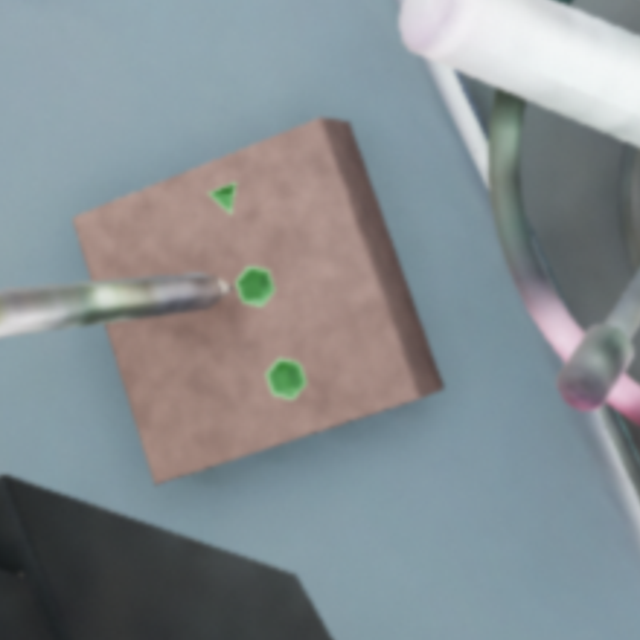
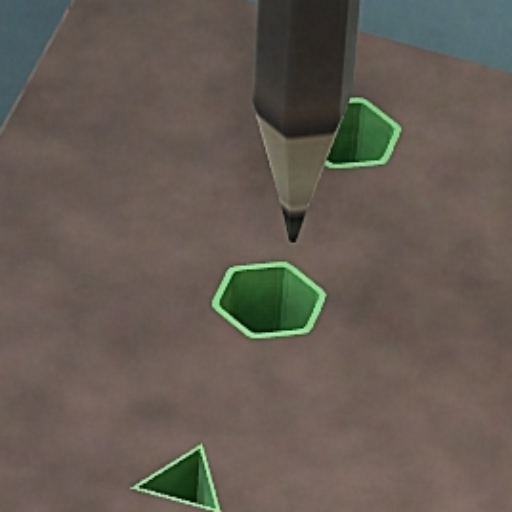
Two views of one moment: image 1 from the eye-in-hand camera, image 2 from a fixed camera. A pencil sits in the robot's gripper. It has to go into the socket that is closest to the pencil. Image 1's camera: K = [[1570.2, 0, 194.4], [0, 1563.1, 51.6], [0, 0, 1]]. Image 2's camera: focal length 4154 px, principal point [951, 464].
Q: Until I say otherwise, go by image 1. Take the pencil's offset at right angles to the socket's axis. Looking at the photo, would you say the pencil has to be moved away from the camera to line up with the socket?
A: No
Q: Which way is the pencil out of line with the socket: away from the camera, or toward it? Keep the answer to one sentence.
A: It is out of line away from the camera.
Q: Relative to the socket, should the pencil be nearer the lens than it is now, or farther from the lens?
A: Nearer
